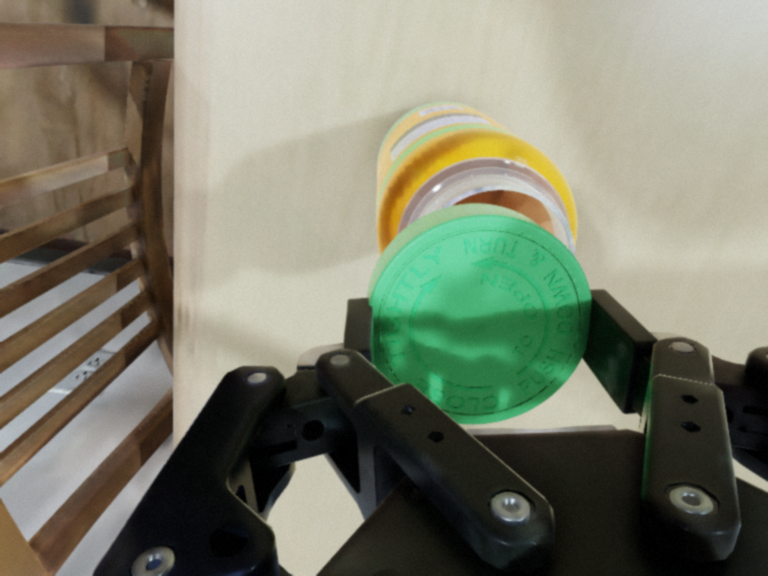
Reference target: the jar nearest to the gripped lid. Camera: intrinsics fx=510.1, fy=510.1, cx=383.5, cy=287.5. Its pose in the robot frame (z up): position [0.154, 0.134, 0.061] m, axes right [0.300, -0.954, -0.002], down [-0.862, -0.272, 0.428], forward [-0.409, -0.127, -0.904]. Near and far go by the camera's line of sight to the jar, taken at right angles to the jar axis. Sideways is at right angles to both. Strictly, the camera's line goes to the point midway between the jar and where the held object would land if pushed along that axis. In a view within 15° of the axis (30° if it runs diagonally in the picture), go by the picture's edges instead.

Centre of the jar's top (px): (493, 265)
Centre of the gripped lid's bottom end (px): (469, 306)
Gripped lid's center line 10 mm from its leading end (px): (474, 317)
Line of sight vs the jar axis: 26°
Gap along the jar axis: 25 mm
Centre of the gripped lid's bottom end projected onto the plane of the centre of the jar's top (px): (459, 275)
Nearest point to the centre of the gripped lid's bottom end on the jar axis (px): (508, 295)
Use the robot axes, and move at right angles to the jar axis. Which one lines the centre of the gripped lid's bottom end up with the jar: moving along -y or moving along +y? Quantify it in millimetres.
11 mm -y
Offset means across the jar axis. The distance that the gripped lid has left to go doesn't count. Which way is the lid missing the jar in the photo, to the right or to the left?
It's missing it to the left.
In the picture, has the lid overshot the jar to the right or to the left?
It has overshot to the left.
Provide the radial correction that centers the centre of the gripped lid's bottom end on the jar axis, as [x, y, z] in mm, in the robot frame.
[7.9, -10.9, 0.0]
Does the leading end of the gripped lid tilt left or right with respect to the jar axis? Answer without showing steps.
Left
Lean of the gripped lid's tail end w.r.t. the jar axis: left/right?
Right
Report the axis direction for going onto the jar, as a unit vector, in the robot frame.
[0.00, 0.00, -1.00]
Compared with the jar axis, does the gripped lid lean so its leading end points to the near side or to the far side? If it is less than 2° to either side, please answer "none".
Far side
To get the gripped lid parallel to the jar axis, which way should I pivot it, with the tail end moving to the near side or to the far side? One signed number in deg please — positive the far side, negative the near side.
6
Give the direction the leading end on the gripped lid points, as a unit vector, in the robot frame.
[-0.12, -0.01, -0.99]
